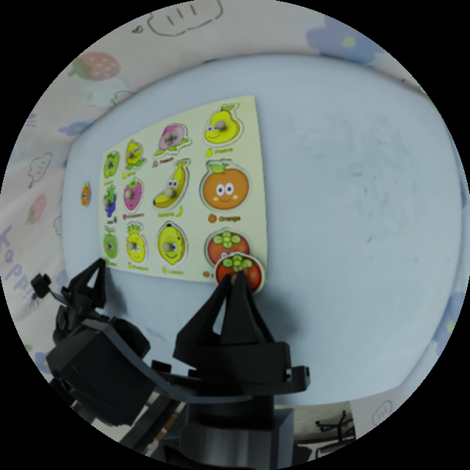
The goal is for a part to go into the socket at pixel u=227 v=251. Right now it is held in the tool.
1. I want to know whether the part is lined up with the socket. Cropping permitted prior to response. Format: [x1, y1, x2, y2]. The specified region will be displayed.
[180, 190, 320, 330]
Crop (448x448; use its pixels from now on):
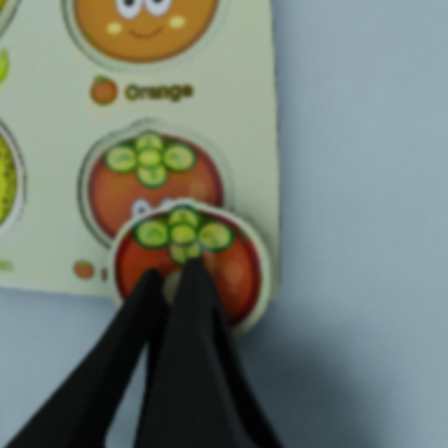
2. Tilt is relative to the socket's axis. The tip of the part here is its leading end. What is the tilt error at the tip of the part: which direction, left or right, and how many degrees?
Right, 4.5°
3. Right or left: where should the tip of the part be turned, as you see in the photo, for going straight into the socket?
left
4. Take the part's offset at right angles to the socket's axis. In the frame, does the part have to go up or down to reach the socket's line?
It has to go up in the frame.
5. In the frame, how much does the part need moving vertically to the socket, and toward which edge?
23 mm, toward the top edge
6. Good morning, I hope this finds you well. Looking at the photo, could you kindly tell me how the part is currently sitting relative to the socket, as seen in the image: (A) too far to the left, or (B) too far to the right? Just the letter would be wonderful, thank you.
B
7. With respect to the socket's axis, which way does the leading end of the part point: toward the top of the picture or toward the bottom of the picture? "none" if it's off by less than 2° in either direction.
Down
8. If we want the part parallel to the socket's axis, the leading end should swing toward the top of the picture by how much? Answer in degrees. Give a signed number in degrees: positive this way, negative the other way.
6.2
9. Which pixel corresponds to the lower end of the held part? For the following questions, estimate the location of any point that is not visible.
[188, 273]
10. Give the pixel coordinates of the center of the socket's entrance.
[152, 195]
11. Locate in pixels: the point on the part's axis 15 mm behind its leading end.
[172, 284]
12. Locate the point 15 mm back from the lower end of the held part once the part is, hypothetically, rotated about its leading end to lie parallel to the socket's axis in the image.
[176, 289]
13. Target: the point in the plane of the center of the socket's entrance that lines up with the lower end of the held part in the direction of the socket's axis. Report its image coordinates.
[194, 265]
